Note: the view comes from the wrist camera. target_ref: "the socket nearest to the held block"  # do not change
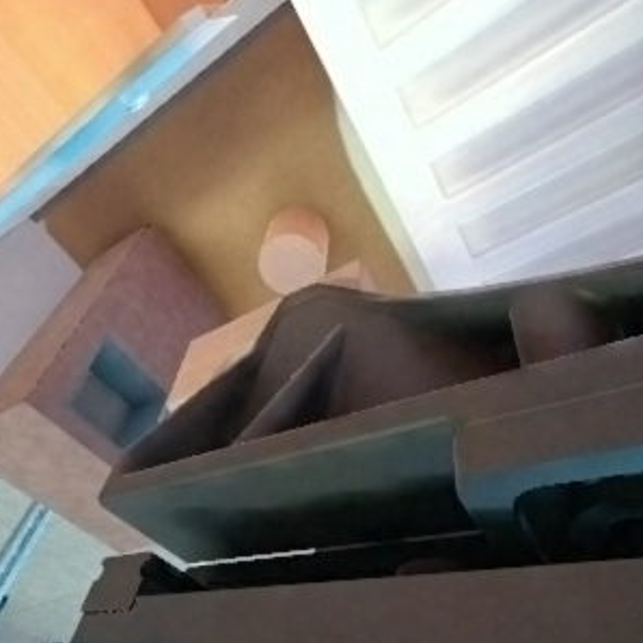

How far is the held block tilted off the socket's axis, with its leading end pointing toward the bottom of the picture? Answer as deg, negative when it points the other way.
0.0

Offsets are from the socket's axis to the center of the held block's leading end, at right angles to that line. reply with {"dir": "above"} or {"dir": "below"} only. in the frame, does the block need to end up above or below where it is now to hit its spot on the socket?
{"dir": "above"}
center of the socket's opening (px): [123, 399]
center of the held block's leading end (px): [207, 401]
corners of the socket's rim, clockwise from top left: [107, 337], [167, 395], [140, 464], [66, 405]
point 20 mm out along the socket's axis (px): [166, 379]
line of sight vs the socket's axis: 47.4°
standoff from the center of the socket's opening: 32.0 mm
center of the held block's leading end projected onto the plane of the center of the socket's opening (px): [135, 431]
